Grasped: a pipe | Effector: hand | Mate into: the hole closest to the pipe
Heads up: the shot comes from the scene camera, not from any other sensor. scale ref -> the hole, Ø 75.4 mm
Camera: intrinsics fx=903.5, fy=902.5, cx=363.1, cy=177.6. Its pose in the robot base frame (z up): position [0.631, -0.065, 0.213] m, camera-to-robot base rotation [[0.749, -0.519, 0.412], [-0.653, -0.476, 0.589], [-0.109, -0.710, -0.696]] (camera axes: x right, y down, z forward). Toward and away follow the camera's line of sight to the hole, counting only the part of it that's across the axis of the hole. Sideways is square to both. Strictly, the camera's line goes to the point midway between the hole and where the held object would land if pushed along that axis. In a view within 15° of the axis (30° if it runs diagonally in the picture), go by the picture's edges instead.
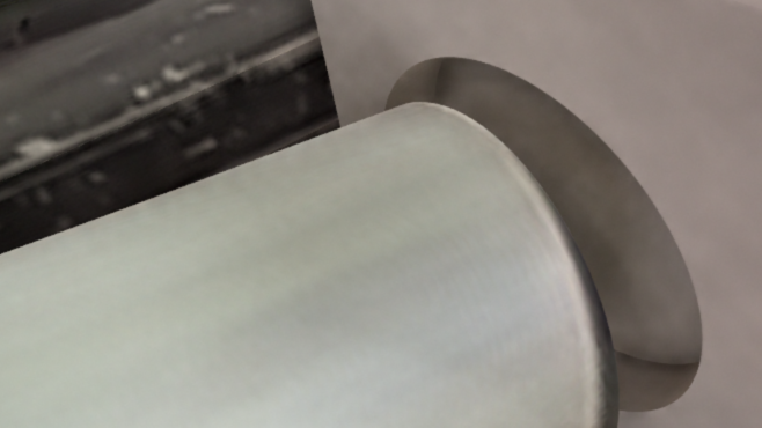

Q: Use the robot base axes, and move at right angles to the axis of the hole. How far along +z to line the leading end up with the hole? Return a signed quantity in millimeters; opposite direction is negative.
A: 6.4

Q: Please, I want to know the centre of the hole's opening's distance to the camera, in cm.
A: 16.7 cm

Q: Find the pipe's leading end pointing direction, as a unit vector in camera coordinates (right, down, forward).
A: [0.84, -0.34, 0.43]

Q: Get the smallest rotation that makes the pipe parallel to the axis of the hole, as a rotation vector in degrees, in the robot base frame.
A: [0, -9, 7]

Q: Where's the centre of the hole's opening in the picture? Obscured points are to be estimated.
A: [520, 242]

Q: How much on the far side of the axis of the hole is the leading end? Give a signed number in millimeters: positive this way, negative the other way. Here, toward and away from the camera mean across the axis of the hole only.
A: 6.3

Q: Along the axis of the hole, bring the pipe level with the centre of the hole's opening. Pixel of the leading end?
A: [514, 261]

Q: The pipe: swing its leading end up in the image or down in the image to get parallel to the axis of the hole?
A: up

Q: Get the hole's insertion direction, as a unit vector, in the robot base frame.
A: [1.00, 0.00, 0.00]

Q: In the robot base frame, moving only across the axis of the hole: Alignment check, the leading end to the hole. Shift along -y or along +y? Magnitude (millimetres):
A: -y, 1.4 mm

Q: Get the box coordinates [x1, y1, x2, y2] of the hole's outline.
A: [383, 57, 702, 411]

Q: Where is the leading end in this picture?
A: [471, 296]

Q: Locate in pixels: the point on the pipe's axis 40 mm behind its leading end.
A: [279, 392]
